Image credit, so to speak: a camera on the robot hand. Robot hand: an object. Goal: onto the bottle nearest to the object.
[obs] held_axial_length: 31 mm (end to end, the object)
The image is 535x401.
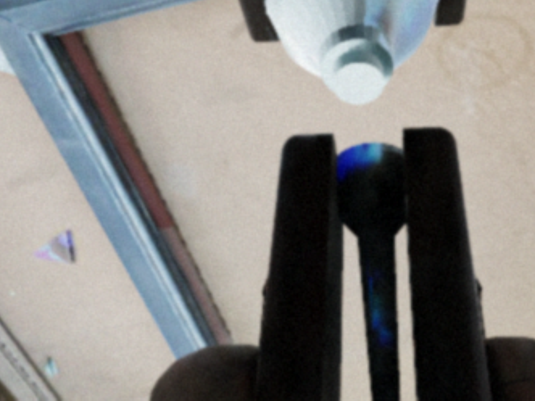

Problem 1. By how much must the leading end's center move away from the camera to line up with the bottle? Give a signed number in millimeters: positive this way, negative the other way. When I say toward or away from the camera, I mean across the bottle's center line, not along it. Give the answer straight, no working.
4
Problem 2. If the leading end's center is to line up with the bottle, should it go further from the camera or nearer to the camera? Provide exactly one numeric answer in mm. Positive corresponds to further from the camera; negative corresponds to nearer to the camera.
4
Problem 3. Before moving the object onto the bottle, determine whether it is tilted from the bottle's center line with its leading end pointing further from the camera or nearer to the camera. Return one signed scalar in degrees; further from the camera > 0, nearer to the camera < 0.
-8
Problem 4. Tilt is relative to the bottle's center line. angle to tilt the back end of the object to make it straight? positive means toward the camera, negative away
+8°
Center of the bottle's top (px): (358, 84)
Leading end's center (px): (372, 173)
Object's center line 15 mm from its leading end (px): (379, 272)
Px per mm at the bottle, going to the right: 5.8
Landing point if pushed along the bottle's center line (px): (362, 65)
